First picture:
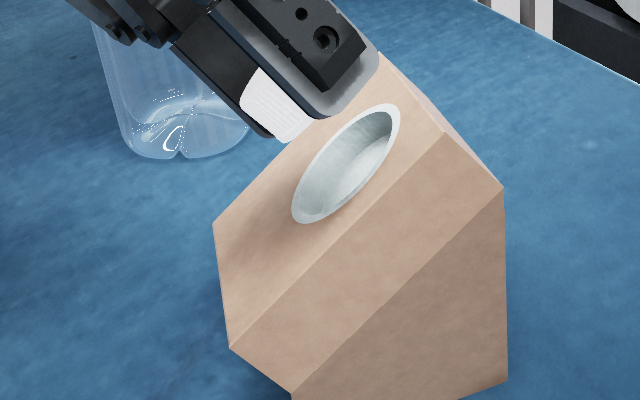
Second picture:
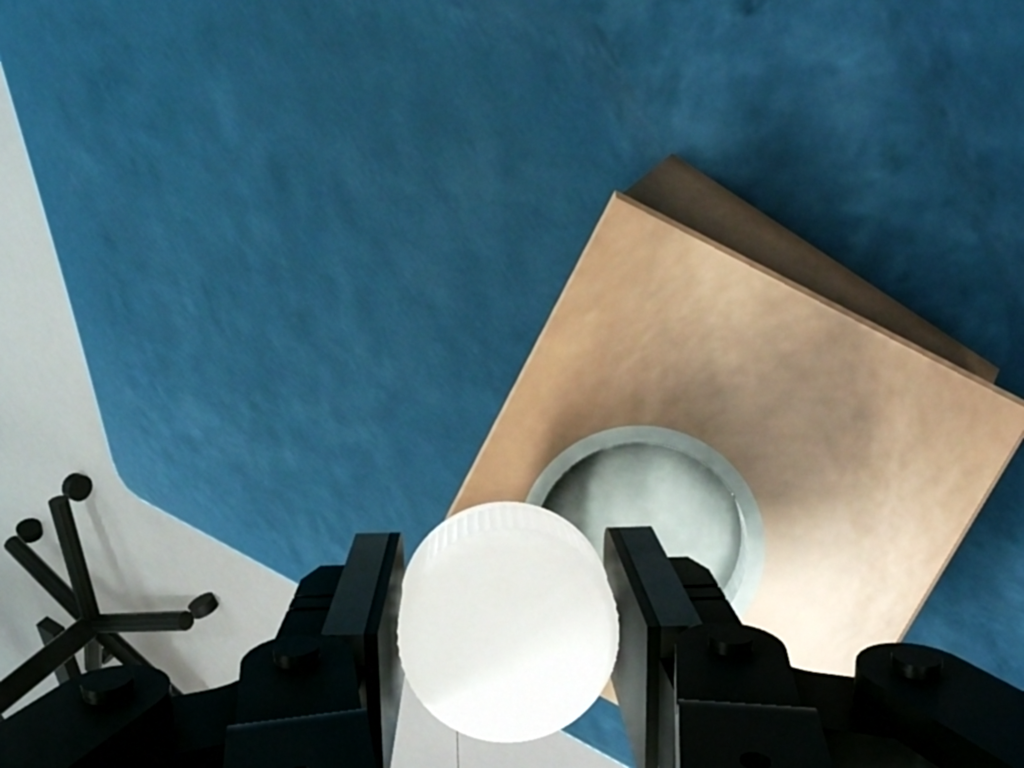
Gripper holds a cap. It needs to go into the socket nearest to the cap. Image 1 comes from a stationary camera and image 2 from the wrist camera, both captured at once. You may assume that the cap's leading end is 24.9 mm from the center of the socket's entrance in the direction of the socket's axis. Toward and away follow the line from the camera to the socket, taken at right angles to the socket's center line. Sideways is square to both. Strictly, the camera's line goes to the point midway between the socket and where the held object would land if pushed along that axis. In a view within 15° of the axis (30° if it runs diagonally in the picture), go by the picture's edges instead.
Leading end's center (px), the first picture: [320, 93]
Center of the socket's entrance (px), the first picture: [344, 162]
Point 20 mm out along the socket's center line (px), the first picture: [293, 117]
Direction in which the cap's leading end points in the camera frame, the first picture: [0.77, 0.59, 0.25]
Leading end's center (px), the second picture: [505, 604]
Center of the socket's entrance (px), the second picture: [639, 547]
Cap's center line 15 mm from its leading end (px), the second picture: [509, 638]
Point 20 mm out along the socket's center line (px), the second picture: [643, 581]
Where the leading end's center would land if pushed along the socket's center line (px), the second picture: [519, 559]
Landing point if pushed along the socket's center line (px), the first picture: [387, 153]

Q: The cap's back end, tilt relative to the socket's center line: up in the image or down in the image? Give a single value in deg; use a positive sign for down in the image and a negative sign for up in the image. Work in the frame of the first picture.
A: 3

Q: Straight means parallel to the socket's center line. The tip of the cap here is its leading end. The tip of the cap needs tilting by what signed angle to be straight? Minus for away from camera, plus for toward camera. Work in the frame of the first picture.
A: -7°

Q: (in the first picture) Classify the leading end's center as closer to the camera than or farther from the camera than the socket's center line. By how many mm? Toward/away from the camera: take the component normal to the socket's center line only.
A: Closer, 19 mm

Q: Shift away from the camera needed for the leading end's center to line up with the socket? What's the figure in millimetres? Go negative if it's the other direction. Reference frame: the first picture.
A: 19

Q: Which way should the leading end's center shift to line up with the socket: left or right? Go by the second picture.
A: Right

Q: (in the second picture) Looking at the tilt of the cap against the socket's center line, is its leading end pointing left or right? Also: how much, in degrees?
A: Left, 8°

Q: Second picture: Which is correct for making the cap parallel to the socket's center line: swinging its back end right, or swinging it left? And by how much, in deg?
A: Left, 8°
